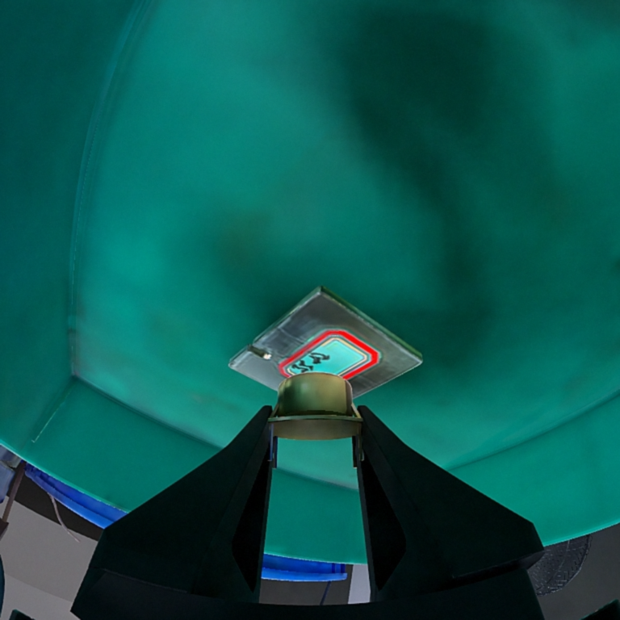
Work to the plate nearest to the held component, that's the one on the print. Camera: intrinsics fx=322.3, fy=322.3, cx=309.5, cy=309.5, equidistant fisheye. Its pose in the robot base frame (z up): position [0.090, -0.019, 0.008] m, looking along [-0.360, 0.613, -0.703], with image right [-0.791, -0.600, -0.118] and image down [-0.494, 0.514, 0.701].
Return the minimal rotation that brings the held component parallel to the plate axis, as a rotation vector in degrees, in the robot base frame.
[2, 10, 0]

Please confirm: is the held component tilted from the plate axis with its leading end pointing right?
No

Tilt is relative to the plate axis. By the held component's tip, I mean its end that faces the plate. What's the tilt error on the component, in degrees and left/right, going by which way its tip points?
7.2° left

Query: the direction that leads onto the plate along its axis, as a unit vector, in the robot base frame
[0.00, 0.00, -1.00]

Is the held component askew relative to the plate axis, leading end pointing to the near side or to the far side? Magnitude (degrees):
7.8° to the near side

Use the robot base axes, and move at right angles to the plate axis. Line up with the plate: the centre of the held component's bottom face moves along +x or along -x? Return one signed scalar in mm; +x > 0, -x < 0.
-0.8

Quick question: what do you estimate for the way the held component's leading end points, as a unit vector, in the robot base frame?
[0.18, -0.04, -0.98]
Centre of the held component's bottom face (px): (314, 384)
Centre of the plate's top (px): (319, 366)
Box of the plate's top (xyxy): [226, 286, 425, 414]
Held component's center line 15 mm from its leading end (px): (315, 424)
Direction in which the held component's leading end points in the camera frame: [0.00, -0.80, 0.60]
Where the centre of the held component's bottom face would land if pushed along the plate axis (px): (317, 366)
